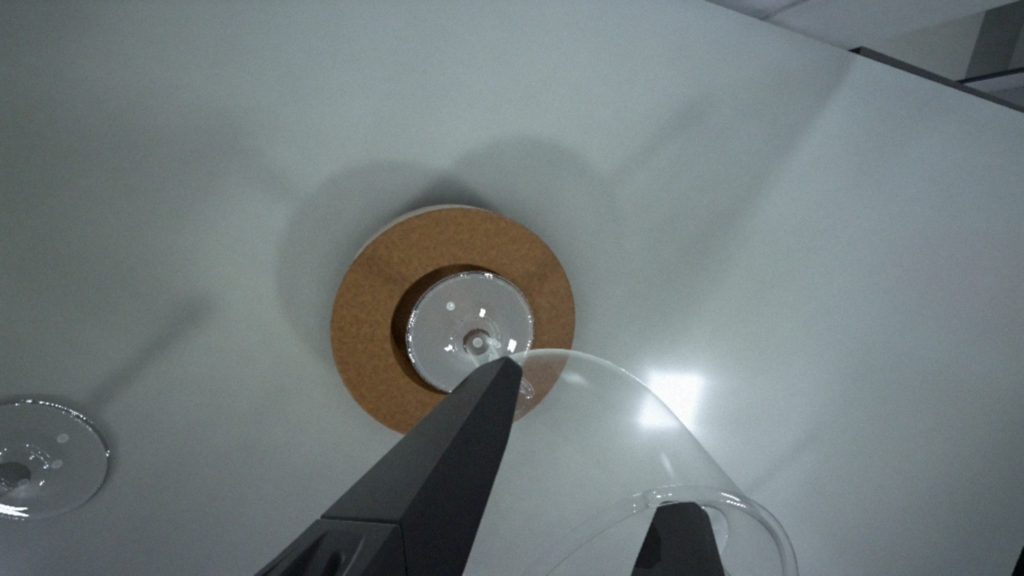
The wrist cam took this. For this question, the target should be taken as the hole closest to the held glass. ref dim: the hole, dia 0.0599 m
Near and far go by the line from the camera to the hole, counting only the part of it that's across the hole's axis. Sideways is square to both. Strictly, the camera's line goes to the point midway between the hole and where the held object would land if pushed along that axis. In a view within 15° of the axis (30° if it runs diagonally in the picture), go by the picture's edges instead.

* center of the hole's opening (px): [461, 331]
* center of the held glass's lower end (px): [472, 333]
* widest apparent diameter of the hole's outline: 140 px
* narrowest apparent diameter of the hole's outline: 130 px
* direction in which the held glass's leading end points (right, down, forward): [-0.26, -0.22, 0.94]
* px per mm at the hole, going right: 2.3
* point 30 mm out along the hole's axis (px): [473, 357]
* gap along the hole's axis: 0.7 mm
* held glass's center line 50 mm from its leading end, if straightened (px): [497, 382]
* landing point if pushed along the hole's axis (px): [471, 333]

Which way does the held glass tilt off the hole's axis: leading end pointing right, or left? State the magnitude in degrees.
0 degrees

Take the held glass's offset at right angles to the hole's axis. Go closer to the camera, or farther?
Closer.

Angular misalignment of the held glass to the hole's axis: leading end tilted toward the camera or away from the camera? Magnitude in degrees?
0 degrees

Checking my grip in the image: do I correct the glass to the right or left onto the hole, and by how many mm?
Left, 3.7 mm

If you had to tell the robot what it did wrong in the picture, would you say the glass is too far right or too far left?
I'd say it's too far right.
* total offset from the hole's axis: 4.6 mm
